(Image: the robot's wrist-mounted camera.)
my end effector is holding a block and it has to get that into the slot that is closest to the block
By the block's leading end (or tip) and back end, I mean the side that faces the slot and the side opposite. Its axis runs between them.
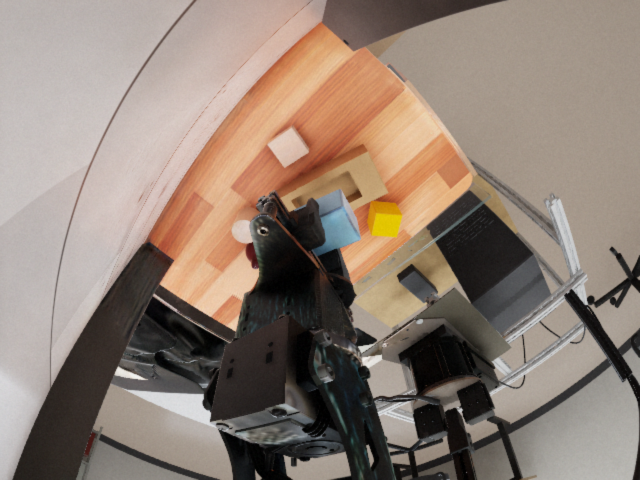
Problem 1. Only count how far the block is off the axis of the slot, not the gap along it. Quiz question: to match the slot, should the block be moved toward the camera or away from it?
Away from it

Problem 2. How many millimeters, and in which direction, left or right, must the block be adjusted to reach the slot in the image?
13.7 mm, right

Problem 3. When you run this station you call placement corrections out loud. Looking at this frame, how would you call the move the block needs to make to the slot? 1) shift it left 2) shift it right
2

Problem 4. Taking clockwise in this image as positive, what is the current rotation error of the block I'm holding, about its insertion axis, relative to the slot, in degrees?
+2°

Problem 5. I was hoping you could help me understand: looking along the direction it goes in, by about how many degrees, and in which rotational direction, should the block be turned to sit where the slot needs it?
2° counterclockwise
